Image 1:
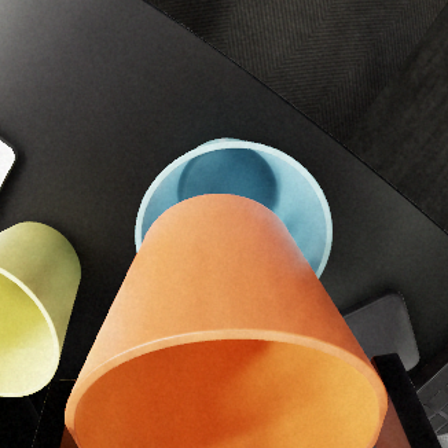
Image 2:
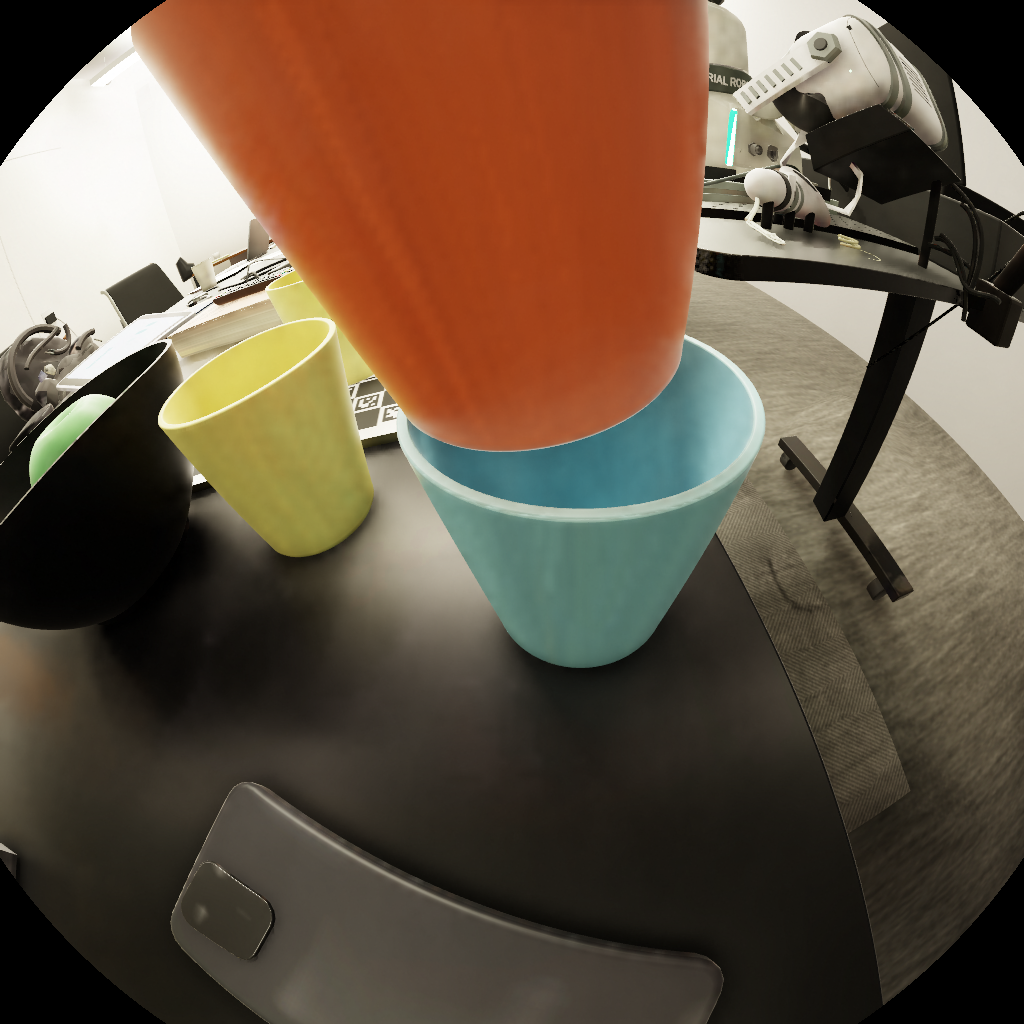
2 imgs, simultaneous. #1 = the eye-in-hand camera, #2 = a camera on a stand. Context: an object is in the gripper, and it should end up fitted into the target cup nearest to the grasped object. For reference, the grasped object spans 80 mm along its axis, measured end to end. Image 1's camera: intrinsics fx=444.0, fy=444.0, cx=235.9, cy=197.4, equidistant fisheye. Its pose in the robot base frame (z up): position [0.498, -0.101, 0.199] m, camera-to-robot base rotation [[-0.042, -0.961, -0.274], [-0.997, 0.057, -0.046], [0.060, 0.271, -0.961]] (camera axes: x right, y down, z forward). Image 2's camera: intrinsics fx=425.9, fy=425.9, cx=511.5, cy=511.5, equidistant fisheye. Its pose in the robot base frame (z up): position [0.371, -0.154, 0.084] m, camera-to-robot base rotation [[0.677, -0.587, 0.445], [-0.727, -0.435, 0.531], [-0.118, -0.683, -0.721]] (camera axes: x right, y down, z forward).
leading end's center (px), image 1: (217, 260)
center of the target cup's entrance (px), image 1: (235, 240)
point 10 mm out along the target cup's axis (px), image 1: (236, 250)
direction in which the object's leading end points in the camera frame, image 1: [-0.07, -0.44, 0.90]
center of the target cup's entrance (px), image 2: (580, 381)
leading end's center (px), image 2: (536, 353)
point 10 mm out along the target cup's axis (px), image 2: (578, 337)
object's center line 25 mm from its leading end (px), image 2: (506, 239)
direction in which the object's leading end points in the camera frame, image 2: [0.24, 0.57, 0.79]
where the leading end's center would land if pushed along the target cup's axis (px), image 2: (539, 381)
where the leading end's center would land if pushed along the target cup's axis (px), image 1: (217, 253)
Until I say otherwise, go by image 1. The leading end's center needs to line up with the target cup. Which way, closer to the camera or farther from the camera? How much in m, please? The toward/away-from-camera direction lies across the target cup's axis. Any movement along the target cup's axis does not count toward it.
0.005 m closer
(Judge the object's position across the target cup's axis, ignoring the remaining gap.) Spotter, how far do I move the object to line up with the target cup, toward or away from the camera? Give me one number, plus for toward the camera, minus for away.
+5 mm
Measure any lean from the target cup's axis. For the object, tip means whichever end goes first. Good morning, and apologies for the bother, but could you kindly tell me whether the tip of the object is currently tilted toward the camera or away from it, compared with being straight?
Toward
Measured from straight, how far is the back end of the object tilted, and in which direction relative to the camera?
10°, away from the camera
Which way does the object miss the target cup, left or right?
left
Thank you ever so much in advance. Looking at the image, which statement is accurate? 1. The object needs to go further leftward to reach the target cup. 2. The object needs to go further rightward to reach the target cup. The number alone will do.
2
